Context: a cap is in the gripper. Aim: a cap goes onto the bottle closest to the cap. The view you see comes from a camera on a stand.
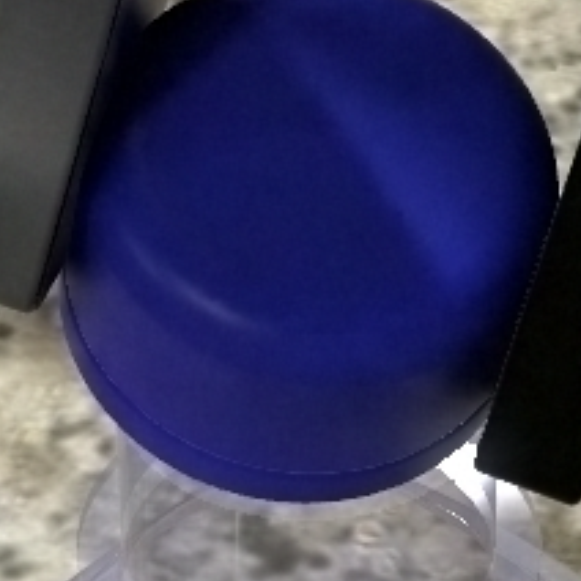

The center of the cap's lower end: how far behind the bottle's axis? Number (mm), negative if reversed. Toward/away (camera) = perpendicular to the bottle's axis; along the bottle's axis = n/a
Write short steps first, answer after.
Bottom at [289, 297], bottle at [306, 385]
Gap along the axis ≈ 6.9 mm
Pushed straight on, it lands at [290, 375]
Its miss has a component of 10.7 px away from the viewer
Scale that way ≈ 10.08 px/mm
Offset = 10.7 / 10.08 = 1.1 mm
So: 1.1
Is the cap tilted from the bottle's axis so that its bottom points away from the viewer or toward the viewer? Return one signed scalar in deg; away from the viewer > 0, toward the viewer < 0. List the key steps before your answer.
Bottom at [289, 297]
10 mm back along its center line: [310, 217]
If it were straight, that would be at [288, 180]
The difference has a component of 30.3 px toward the viewer
At about 10.0 px/mm, that's 30.3 / 10.0 = 3.0 mm
Its rear end leans asin(3.0 / 10) = 17° that way, so its bottom points away from the viewer
So: 17
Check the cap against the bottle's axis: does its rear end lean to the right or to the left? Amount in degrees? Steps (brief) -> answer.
Bottom at [289, 297]
10 mm back along its center line: [310, 217]
If it were straight, that would be at [288, 180]
The difference has a component of 21.7 px to the right
At about 15.7 px/mm, that's 21.7 / 15.7 = 1.4 mm
Its rear end leans asin(1.4 / 10) = 8° that way, so its bottom points to the left
So: right, 8°
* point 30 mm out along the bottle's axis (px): [304, 26]
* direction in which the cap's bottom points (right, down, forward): [-0.07, 0.52, 0.85]
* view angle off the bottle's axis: 47°
